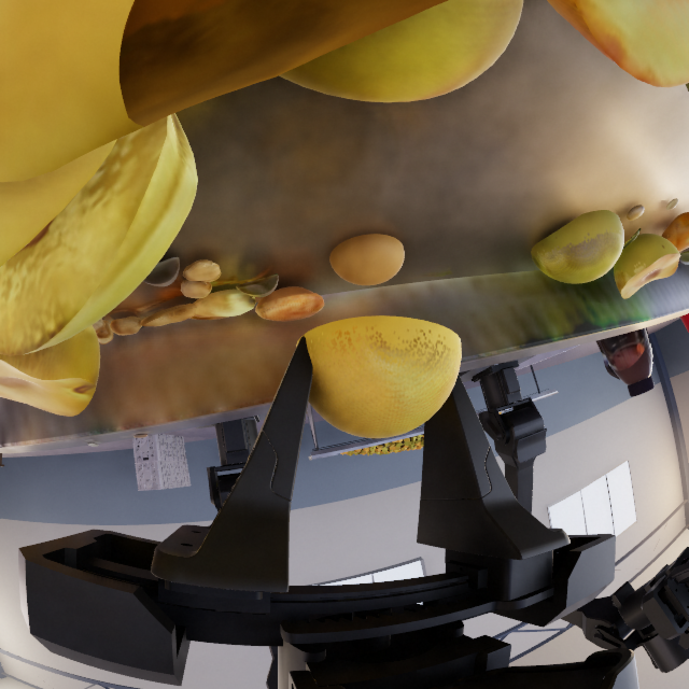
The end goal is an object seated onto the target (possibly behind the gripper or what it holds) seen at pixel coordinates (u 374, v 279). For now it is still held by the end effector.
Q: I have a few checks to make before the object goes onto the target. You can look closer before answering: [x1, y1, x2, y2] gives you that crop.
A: [220, 250, 470, 500]
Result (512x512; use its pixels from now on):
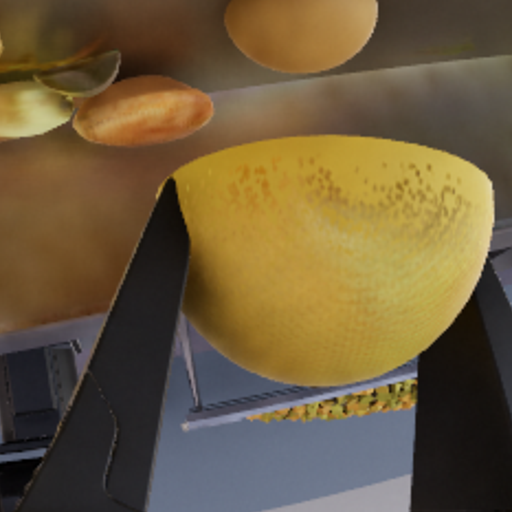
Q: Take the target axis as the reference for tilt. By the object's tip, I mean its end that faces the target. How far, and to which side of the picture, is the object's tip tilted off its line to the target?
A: 14.6° to the right
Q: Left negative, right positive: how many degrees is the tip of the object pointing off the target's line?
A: 14.6°
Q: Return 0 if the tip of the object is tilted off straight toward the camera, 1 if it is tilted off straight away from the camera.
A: 1
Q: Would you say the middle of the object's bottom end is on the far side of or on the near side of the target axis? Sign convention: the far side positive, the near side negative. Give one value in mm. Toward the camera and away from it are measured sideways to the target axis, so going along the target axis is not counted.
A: -6.4
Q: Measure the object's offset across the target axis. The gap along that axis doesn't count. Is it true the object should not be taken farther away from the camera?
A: No
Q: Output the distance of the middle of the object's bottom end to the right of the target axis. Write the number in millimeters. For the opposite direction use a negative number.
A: -5.5
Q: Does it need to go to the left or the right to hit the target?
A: right
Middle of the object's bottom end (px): x=326, y=211
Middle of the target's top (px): x=316, y=60
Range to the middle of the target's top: 13.9 cm
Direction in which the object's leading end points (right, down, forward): [0.06, -0.93, 0.36]
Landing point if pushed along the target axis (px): x=285, y=53
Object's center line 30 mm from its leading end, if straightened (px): x=367, y=380
